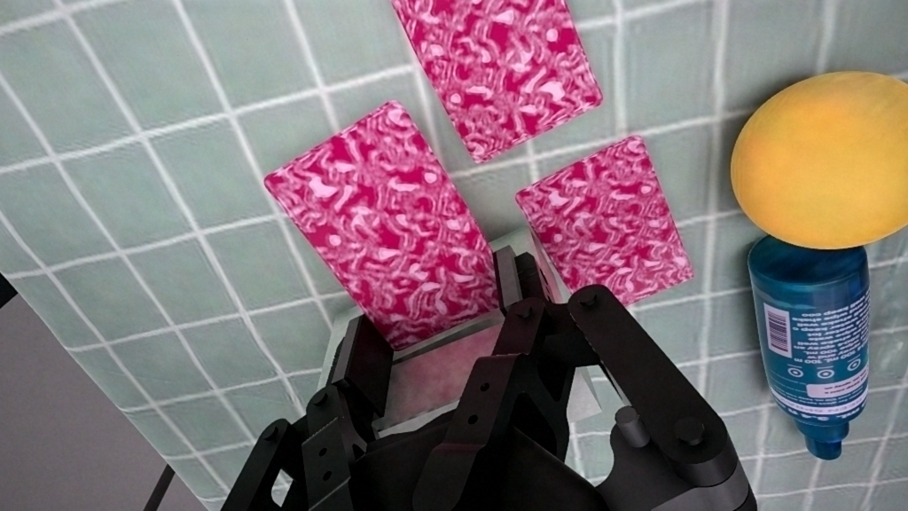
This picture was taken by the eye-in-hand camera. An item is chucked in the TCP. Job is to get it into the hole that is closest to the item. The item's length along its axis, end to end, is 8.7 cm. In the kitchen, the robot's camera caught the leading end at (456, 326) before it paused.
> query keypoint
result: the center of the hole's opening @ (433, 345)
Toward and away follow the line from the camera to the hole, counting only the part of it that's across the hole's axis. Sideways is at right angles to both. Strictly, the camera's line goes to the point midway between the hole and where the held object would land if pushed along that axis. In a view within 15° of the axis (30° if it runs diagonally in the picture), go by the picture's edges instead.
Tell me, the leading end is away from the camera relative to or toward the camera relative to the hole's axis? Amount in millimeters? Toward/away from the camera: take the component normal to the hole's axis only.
Away, 0.1 mm

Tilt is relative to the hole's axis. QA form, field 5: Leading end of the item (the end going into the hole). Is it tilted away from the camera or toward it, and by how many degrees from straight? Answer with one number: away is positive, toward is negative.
-3°

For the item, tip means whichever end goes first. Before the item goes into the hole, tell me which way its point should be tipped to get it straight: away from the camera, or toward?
Away

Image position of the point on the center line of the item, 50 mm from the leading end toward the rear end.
(388, 228)

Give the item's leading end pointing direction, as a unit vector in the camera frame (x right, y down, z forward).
[0.48, 0.76, 0.43]

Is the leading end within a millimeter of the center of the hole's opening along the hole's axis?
Yes

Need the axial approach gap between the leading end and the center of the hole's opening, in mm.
0.3 mm

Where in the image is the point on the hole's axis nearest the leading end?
(433, 344)

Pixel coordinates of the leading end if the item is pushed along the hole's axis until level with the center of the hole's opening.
(456, 327)
